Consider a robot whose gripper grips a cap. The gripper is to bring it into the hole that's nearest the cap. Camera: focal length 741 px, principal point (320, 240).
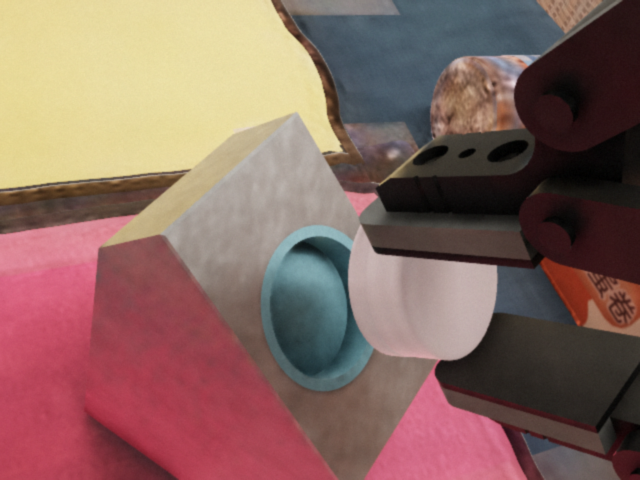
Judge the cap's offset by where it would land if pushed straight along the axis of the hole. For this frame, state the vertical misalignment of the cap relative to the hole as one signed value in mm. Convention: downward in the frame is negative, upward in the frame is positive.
+5.2 mm
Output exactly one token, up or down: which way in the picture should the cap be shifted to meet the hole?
down
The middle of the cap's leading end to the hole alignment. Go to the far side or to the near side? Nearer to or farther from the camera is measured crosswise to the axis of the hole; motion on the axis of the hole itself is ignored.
Far side
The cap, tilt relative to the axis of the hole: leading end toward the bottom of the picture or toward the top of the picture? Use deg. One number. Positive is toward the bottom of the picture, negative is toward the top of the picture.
-6
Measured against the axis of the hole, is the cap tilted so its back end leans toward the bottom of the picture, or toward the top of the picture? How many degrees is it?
Down, 6°
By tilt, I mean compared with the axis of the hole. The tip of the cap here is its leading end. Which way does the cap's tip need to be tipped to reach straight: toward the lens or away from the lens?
Away from the lens, by 4°.
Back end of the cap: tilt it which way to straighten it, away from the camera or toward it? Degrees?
Toward the camera, 4°
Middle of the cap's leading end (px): (397, 277)
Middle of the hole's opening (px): (324, 307)
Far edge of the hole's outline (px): (372, 302)
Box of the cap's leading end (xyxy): [347, 200, 440, 355]
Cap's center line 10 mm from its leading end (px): (438, 277)
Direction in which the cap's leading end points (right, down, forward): [-0.74, 0.02, 0.67]
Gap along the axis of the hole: 26.6 mm
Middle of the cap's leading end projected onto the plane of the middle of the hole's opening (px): (310, 286)
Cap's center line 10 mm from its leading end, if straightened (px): (435, 273)
